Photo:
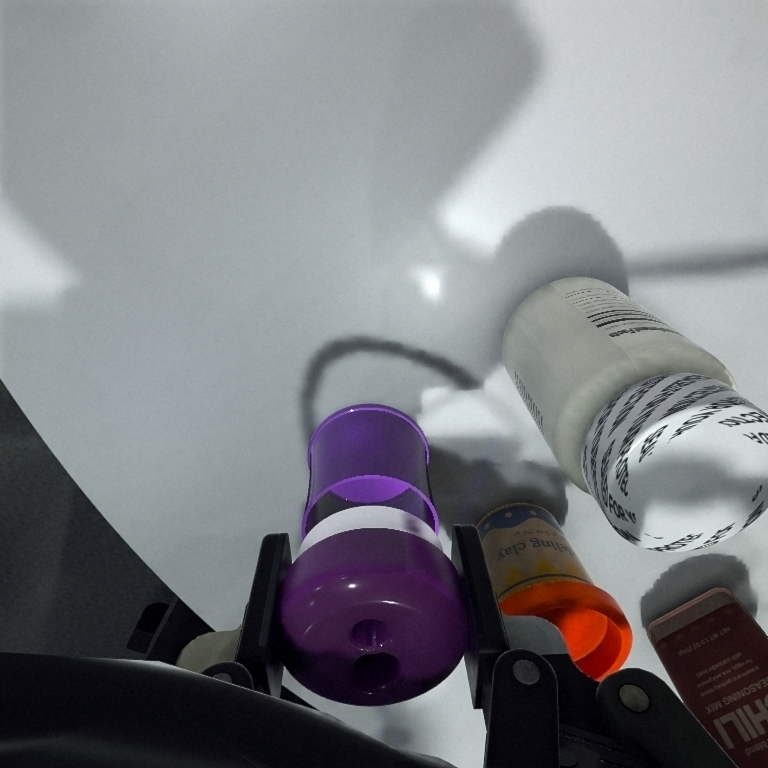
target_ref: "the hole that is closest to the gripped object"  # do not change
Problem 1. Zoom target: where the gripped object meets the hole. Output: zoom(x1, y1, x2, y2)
zoom(180, 348, 600, 768)
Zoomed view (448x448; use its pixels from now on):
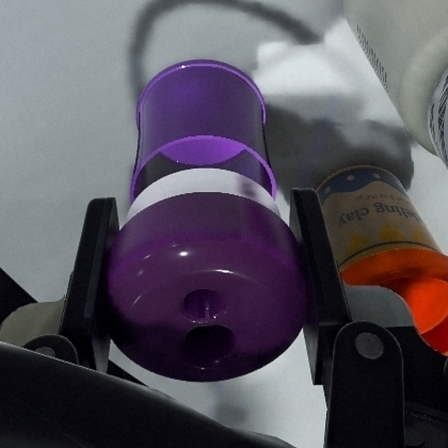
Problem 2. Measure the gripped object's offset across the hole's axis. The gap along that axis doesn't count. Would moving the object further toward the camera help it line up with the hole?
No
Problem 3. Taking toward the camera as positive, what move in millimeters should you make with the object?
-8.9 mm
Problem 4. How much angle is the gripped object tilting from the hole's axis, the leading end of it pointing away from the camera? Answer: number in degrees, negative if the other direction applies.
+1.3
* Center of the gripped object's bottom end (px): (203, 231)
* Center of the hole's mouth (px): (203, 195)
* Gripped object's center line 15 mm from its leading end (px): (205, 278)
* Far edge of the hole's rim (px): (204, 246)
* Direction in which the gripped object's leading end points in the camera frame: [-0.04, -0.43, 0.90]
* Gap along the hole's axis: 23.1 mm
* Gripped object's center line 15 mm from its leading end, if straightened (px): (205, 279)
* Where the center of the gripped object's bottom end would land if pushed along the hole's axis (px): (202, 171)
